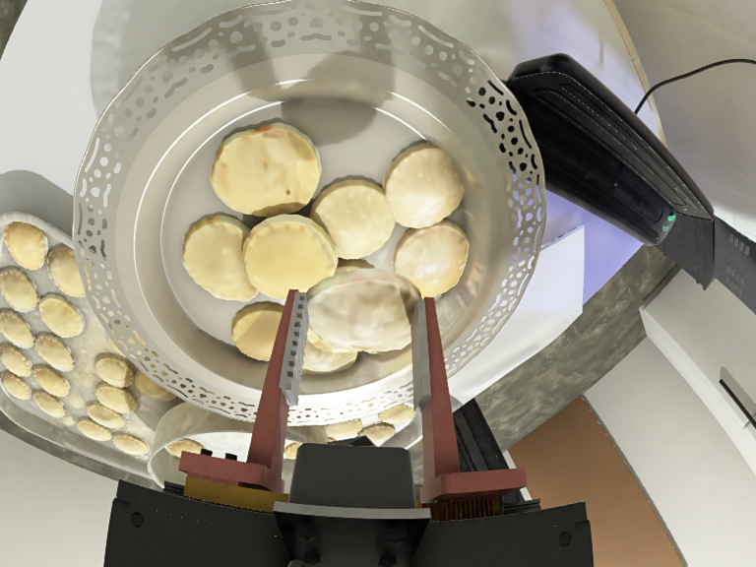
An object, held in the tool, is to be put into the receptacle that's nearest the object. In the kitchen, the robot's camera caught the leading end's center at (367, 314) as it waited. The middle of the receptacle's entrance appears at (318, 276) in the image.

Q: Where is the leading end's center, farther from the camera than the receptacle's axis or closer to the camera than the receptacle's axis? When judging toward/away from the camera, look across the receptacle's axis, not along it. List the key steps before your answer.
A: Leading end at (367, 314), receptacle at (318, 276)
Gap along the axis ≈ 53.5 mm
Pushed straight in, it lands at (347, 251)
Its miss has a component of 17.3 px closer to the camera
Scale that way ≈ 1.49 px/mm
Offset = 17.3 / 1.49 = 11.6 mm
=> closer
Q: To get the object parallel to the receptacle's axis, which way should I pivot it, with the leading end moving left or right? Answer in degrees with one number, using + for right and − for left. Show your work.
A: Leading end at (367, 314)
10 mm back along its center line: (366, 333)
If it were straight, that would be at (372, 330)
The difference has a component of 6.1 px left
At about 2.41 px/mm, that's 6.1 / 2.41 = 2.5 mm
Its rear end leans asin(2.5 / 10) = 14° that way, so its leading end points right
=> -14
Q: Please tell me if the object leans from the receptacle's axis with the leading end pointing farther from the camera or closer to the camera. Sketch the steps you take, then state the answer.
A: If it were straight, the object would be seen about 43° from end-on
It's seen about 53° from end-on
Its rear end leans 53 - 43 = 10° farther from the camera, so its leading end points closer to the camera
=> closer
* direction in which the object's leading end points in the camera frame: [0.00, -0.75, 0.66]
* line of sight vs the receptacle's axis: 35°
